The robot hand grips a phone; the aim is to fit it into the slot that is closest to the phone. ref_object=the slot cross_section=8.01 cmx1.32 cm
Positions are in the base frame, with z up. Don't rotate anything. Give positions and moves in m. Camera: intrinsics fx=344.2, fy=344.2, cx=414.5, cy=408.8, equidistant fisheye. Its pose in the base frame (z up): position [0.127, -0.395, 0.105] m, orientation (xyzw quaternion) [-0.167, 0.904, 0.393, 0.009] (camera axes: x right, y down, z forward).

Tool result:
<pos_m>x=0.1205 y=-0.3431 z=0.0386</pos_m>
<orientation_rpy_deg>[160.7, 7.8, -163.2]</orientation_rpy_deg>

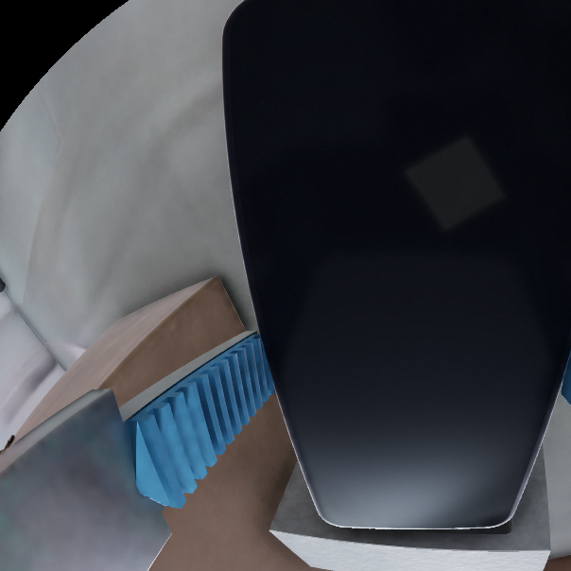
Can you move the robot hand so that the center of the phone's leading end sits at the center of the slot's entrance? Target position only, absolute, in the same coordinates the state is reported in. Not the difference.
x=0.1174 y=-0.3364 z=0.0337
